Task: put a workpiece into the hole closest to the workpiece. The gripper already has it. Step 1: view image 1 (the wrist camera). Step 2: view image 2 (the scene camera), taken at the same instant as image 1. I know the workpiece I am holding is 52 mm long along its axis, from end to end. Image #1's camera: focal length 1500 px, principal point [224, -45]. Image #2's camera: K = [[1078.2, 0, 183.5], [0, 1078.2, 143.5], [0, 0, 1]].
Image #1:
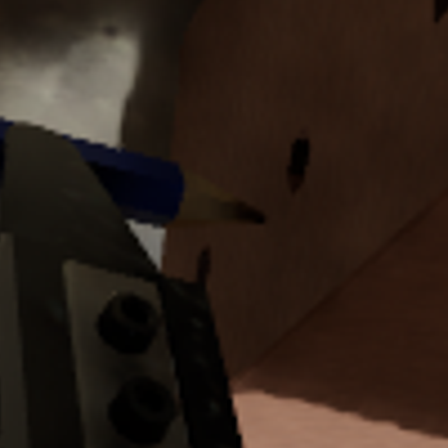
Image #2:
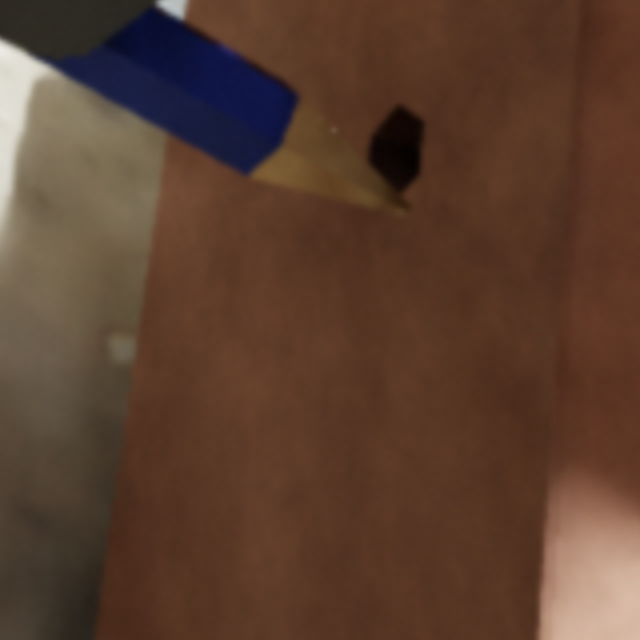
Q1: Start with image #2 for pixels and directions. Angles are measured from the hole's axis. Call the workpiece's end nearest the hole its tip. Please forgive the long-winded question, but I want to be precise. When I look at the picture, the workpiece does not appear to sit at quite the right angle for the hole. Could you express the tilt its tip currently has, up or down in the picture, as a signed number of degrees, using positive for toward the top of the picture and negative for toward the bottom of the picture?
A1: -15°

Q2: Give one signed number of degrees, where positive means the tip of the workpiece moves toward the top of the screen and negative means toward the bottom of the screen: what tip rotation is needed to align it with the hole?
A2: 15

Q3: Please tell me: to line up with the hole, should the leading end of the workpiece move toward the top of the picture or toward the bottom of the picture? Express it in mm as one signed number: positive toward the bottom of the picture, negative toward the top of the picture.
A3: -4.1

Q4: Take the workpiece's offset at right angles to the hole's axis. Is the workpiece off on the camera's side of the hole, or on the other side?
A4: the camera's side

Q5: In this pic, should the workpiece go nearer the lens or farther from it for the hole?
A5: Farther
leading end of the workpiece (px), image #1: [263, 219]
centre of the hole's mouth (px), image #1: [298, 160]
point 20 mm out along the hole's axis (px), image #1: [142, 131]
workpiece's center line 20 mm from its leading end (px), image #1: [121, 184]
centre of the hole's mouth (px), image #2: [393, 154]
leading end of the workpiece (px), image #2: [405, 208]
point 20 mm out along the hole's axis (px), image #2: [178, 103]
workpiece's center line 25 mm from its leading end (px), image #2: [134, 52]
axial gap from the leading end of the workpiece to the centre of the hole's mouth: 2.4 mm
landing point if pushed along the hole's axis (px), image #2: [431, 214]
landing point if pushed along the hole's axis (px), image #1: [282, 222]

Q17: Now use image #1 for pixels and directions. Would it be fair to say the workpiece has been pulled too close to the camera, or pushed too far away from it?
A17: pushed

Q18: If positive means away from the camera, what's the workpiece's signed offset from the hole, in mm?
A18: +2.7 mm
